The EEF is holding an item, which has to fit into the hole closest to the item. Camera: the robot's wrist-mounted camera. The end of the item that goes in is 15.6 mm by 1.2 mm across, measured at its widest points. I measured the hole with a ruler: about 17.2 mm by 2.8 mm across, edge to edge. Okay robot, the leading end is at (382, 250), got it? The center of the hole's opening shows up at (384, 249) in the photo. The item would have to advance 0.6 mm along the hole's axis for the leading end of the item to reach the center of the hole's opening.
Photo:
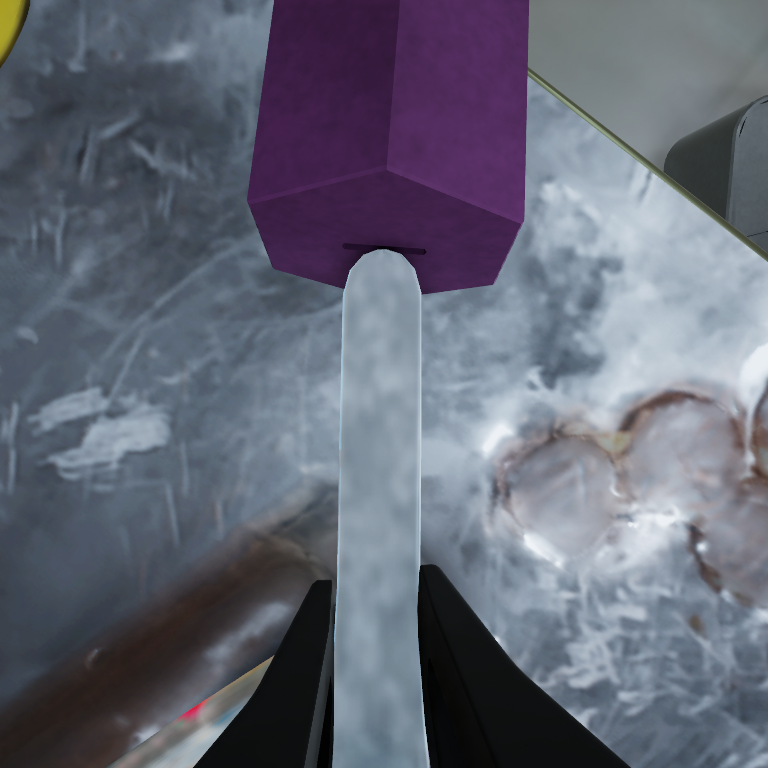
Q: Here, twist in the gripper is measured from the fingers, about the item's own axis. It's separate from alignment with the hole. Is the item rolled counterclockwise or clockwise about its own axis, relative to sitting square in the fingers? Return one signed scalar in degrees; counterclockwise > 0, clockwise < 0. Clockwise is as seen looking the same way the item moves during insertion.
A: 8

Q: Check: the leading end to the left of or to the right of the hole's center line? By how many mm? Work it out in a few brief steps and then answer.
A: Leading end at (382, 250), hole at (384, 249)
Gap along the axis ≈ 0.6 mm
Pushed straight in, it lands at (382, 248)
Its miss has a component of 1.6 px left
Scale that way ≈ 4.97 px/mm
Offset = 1.6 / 4.97 = 0.3 mm
So: 0.3 mm left

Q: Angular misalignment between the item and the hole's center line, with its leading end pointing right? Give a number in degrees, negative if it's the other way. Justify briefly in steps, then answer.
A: Leading end at (382, 250)
50 mm back along its center line: (379, 504)
If it were straight, that would be at (362, 503)
The difference has a component of 16.9 px right
At about 5.43 px/mm, that's 16.9 / 5.43 = 3.1 mm
Its tail end leans asin(3.1 / 50) = 4° that way, so its leading end points left
So: -4

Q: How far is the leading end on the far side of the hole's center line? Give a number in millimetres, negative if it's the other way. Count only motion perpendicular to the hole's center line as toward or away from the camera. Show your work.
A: Leading end at (382, 250), hole at (384, 249)
Gap along the axis ≈ 0.6 mm
Pushed straight in, it lands at (382, 248)
Its miss has a component of 0.8 px to the near side
Scale that way ≈ 2.2 px/mm
Offset = 0.8 / 2.2 = 0.4 mm
So: -0.4

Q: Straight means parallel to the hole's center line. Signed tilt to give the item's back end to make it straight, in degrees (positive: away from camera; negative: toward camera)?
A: -3°

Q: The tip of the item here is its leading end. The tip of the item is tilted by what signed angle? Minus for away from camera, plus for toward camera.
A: +3°

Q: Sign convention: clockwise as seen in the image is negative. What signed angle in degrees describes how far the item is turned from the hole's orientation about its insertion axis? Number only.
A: 6

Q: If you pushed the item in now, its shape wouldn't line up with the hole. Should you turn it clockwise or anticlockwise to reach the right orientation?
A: Turn it clockwise.

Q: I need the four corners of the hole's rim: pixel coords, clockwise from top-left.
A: (341, 242), (427, 249), (426, 255), (341, 249)

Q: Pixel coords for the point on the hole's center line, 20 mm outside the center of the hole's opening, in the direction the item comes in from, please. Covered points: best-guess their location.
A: (376, 343)

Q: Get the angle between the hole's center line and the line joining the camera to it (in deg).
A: 64

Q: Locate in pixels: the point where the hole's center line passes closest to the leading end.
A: (383, 251)
